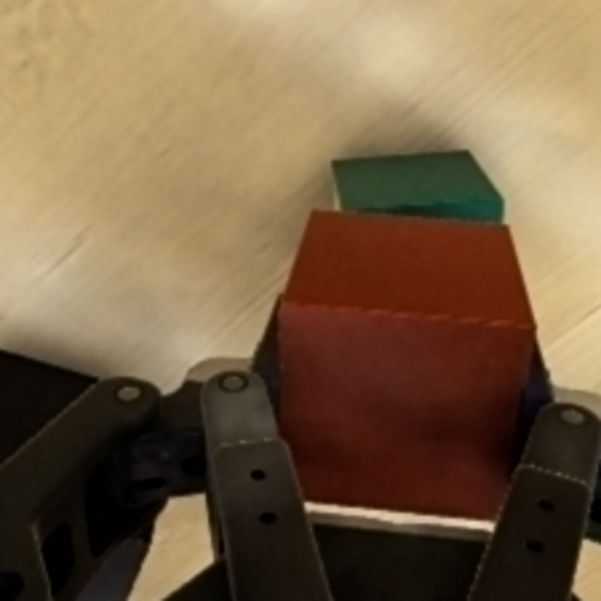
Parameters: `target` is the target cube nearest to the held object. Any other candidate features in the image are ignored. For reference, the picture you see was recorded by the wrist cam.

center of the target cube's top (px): [423, 279]
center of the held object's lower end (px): [401, 303]
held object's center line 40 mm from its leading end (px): [398, 391]
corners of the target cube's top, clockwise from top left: [339, 210], [505, 198], [499, 341], [347, 353]
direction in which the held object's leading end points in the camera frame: [0.10, -0.42, 0.90]
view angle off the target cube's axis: 29°
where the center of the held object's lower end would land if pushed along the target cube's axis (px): [394, 281]
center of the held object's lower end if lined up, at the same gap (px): [431, 301]
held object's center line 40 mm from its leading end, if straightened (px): [427, 391]
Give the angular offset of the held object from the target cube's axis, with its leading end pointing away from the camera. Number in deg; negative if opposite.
3
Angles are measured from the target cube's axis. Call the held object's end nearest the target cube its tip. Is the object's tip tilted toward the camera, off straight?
No.
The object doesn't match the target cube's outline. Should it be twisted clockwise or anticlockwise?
anticlockwise
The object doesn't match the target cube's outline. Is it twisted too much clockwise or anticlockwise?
clockwise
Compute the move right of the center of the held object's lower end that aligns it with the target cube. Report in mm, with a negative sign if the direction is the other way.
7.8
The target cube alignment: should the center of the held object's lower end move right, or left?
right
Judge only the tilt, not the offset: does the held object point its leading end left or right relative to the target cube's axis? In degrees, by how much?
right, 9°
